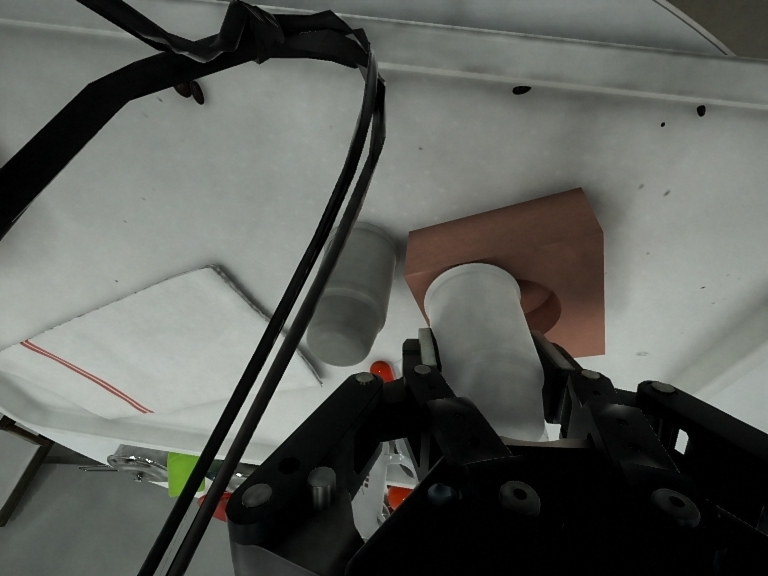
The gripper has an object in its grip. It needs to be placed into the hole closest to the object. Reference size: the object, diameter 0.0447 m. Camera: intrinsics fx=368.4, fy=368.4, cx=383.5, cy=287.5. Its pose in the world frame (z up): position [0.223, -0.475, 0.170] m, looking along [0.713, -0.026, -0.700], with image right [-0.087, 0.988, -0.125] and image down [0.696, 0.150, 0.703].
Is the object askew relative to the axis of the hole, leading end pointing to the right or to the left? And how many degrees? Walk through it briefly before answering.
Leading end at [470, 299]
50 mm back along its center line: [489, 386]
If it were straight, that would be at [476, 394]
The difference has a component of 13.9 px to the right
At about 2.73 px/mm, that's 13.9 / 2.73 = 5.1 mm
Its back end leans asin(5.1 / 50) = 6° that way, so its leading end points to the left
Answer: Left, 6°
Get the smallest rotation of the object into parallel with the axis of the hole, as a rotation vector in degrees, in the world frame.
[4, 7, 0]
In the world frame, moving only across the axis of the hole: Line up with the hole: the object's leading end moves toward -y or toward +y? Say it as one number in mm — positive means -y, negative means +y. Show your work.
Move to the right ≈ 16.9 mm, along [-0.35, 0.94, 0.00]
Move away from the viewer ≈ 17.4 mm, along [0.94, 0.35, 0.00]
y: 16.9 × 0.94 + 17.4 × 0.35 = 22.0 mm
Answer: -22.0
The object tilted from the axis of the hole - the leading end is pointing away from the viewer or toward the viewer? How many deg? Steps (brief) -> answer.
If it were straight, the object would be seen about 47° from end-on
It's seen about 41° from end-on
Its back end leans 47 - 41 = 6° toward the viewer, so its leading end points away from the viewer
Answer: Away, 6°
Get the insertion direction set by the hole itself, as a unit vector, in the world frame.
[0.00, 0.00, -1.00]
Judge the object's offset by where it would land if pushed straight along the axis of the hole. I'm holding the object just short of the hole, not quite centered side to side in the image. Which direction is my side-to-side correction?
Rightward.
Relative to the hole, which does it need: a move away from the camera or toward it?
away
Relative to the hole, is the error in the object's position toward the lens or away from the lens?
Toward the lens
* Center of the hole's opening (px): [508, 314]
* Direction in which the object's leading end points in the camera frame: [0.05, -0.62, 0.79]
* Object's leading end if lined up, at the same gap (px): [509, 320]
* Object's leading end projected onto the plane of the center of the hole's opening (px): [470, 293]
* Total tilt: 8°
